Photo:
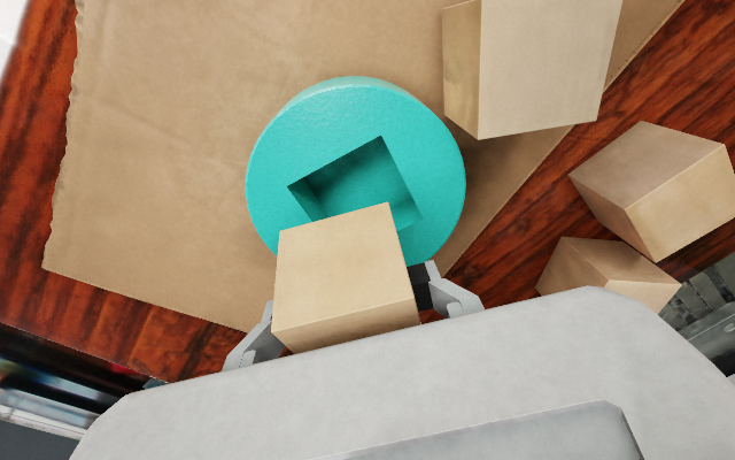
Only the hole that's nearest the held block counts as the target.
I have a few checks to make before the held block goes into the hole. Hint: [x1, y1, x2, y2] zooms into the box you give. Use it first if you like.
[180, 50, 540, 410]
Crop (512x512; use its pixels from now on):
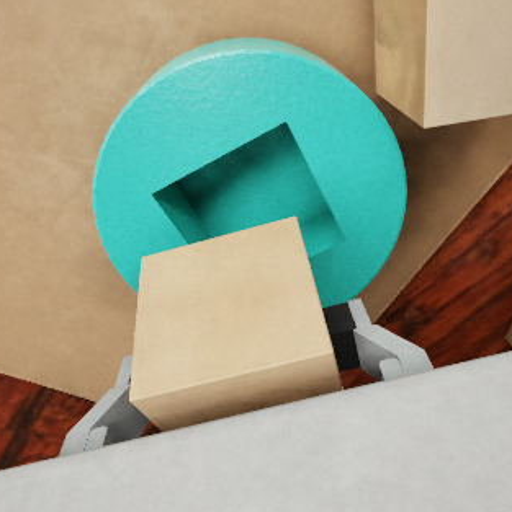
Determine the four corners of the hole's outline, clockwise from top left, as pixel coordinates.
(151, 194), (286, 120), (346, 240), (226, 296)
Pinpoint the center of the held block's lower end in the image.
(239, 283)
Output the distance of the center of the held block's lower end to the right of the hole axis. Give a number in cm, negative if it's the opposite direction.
-0.72
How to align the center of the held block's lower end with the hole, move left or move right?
right
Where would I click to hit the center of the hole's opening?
(253, 218)
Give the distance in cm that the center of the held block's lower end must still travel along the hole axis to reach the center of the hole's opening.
1.92 cm
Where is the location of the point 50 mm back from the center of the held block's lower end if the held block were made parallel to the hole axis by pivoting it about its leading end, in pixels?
(240, 371)
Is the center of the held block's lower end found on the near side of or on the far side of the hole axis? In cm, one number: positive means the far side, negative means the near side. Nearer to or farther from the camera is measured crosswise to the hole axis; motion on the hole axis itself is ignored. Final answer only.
2.06
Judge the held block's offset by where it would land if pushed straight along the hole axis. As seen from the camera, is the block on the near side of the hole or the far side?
far
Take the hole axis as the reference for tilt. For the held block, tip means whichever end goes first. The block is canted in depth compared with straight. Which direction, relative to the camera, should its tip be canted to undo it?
Away from the camera
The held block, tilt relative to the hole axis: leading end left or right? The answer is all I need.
left
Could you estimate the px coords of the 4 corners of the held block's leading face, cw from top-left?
(140, 256), (296, 214), (319, 305), (194, 337)
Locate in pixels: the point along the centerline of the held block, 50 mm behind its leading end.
(252, 394)
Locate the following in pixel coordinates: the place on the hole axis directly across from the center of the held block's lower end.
(254, 240)
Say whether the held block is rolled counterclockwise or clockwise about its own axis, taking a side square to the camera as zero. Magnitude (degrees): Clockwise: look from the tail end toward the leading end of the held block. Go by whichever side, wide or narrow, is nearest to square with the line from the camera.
counterclockwise, 11°
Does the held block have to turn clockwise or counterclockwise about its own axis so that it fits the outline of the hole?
counterclockwise
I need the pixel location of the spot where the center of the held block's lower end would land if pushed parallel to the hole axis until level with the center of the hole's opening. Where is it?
(238, 259)
